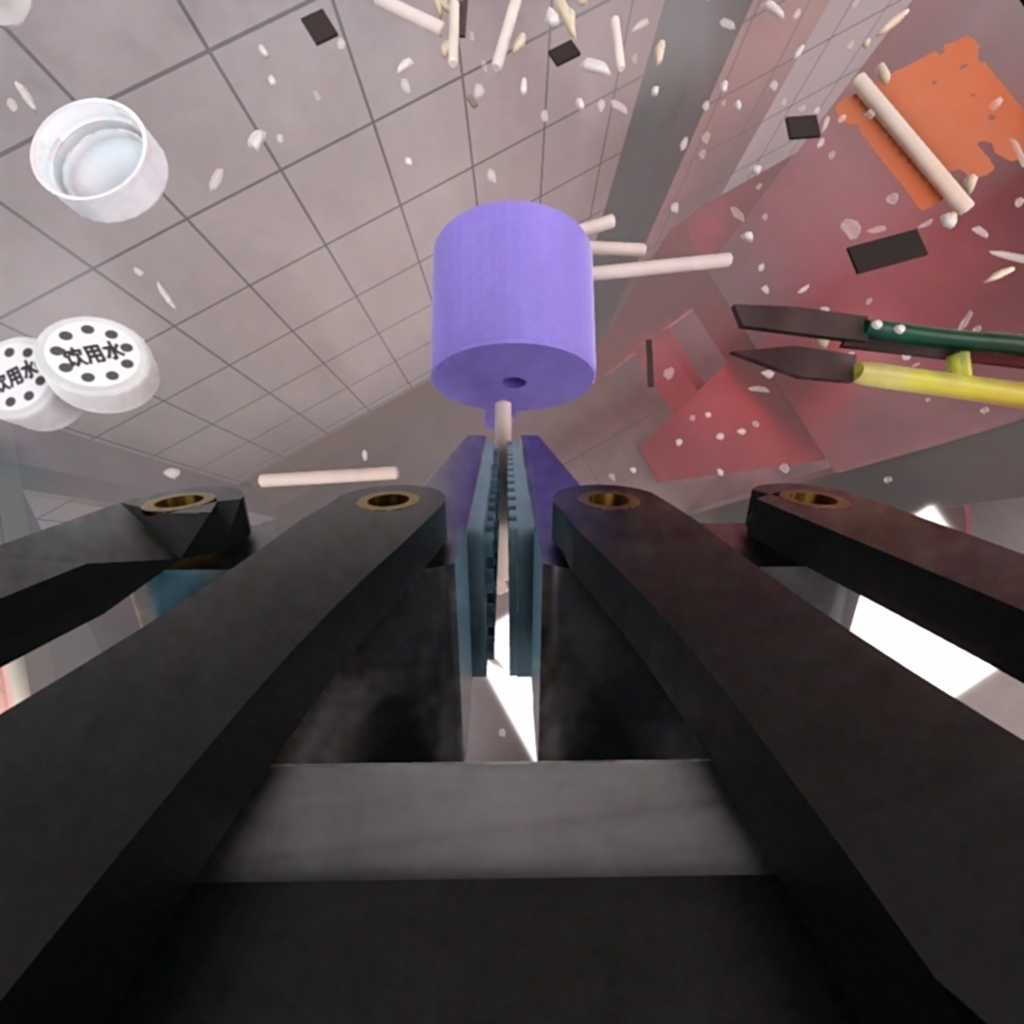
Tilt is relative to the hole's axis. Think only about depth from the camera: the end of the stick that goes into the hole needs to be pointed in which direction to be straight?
Away from the camera

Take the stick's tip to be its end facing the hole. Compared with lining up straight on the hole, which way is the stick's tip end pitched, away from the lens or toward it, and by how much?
Toward the lens, 5.5°

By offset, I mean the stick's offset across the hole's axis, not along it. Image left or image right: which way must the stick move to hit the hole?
Image right
